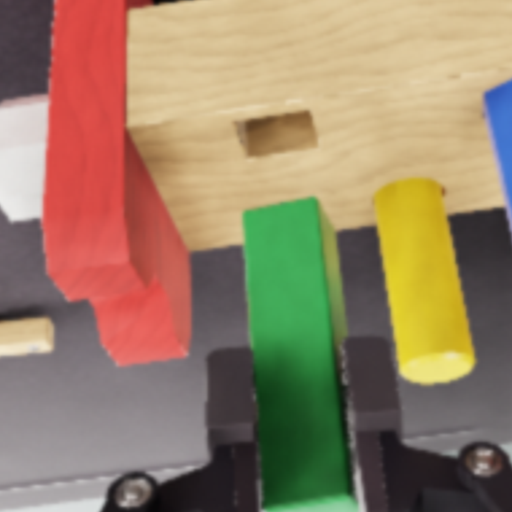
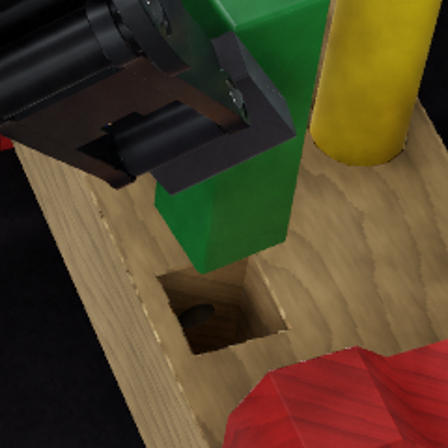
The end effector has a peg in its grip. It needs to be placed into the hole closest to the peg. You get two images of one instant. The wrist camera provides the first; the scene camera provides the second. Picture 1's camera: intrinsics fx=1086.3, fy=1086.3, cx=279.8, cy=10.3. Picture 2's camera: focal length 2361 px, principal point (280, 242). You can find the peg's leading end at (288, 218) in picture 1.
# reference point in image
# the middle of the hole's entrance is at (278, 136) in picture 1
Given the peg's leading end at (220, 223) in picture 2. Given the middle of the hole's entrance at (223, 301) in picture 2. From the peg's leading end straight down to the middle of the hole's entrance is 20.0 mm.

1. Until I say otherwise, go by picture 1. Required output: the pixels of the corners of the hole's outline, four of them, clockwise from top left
(234, 122), (310, 110), (320, 149), (247, 160)

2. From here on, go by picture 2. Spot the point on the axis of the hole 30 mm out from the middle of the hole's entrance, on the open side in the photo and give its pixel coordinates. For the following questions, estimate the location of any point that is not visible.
(243, 181)

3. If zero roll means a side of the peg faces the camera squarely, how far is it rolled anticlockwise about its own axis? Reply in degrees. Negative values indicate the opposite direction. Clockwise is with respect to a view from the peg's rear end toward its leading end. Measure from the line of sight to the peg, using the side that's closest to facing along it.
36

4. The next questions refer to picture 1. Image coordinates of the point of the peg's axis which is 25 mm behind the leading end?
(300, 343)

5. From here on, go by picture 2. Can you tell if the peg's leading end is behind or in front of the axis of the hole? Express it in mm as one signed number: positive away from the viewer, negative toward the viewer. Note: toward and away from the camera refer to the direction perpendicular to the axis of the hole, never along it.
-0.5

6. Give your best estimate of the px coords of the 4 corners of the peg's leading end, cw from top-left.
(150, 203), (239, 168), (290, 243), (199, 280)

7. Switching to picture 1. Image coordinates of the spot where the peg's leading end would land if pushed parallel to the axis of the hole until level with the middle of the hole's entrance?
(280, 130)

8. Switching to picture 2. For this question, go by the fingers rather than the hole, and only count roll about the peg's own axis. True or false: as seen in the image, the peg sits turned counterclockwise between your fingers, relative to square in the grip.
True

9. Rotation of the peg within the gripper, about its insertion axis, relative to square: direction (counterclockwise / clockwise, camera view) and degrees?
counterclockwise, 14°

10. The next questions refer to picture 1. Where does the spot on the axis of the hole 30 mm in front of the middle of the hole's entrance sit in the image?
(291, 271)

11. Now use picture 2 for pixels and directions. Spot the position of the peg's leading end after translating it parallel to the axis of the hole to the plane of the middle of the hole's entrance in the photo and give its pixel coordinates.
(207, 301)

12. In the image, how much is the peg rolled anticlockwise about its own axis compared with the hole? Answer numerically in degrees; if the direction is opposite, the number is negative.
7

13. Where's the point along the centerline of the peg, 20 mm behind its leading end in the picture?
(232, 138)

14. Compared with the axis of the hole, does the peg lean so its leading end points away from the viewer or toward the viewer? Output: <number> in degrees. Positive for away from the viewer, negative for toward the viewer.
0

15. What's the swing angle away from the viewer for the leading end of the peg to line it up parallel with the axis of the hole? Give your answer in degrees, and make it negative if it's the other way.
0
